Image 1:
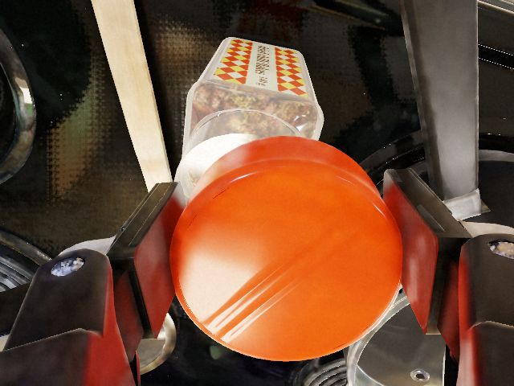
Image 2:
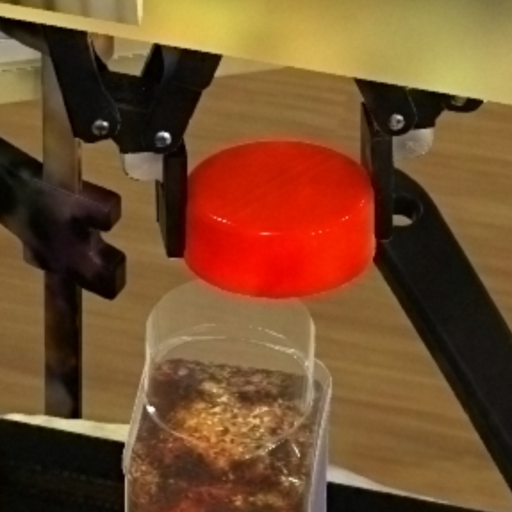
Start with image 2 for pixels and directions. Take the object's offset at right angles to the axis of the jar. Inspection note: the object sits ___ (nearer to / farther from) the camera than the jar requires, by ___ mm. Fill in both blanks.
Farther from, 7.5 mm
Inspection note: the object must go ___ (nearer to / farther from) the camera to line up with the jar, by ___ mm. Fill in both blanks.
Nearer to, 7.5 mm
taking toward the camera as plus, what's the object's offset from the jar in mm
-7.5 mm
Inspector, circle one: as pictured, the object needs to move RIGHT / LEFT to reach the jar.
Left
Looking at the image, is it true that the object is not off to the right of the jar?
No
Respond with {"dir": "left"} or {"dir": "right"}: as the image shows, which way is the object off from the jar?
{"dir": "right"}
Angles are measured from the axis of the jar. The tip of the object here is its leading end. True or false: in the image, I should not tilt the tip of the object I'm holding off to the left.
False
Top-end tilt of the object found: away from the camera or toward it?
The top end is tilted 11° away from the camera.
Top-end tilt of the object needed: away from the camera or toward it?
The top end needs tilting 11° toward the camera.
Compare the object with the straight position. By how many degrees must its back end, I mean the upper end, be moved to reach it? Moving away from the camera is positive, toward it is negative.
-11°
